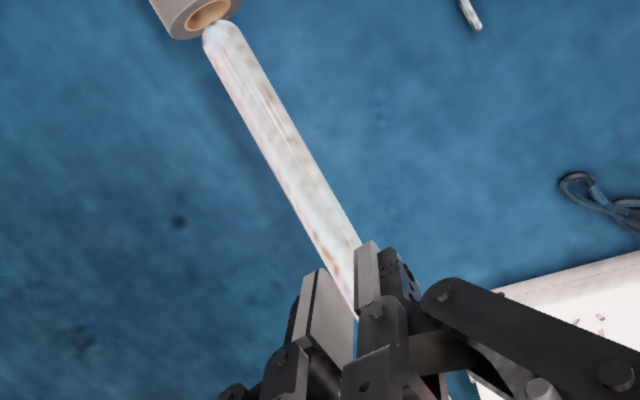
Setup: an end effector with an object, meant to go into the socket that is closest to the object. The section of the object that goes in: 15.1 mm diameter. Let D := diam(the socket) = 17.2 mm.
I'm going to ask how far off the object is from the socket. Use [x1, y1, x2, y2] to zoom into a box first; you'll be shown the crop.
[140, 0, 350, 210]
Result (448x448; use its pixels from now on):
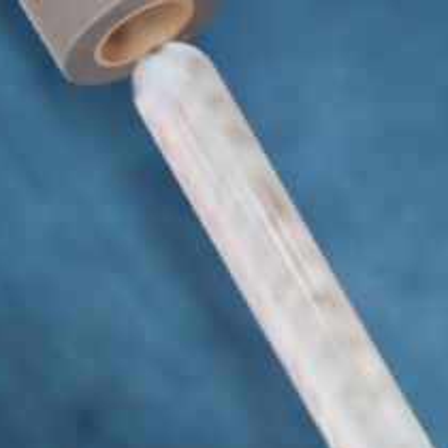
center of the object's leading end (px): (155, 51)
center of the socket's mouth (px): (144, 32)
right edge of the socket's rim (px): (186, 7)
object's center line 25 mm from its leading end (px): (225, 174)
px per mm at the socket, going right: 5.7
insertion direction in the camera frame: [-0.52, -0.86, -0.02]
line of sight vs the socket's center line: 69°
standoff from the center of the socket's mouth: 4.8 mm
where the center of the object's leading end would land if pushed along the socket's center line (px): (140, 27)
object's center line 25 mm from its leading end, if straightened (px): (230, 175)
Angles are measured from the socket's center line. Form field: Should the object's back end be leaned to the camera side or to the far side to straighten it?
The back end should be leaned 4° to the far side.
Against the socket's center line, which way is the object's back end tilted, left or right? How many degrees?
1° left
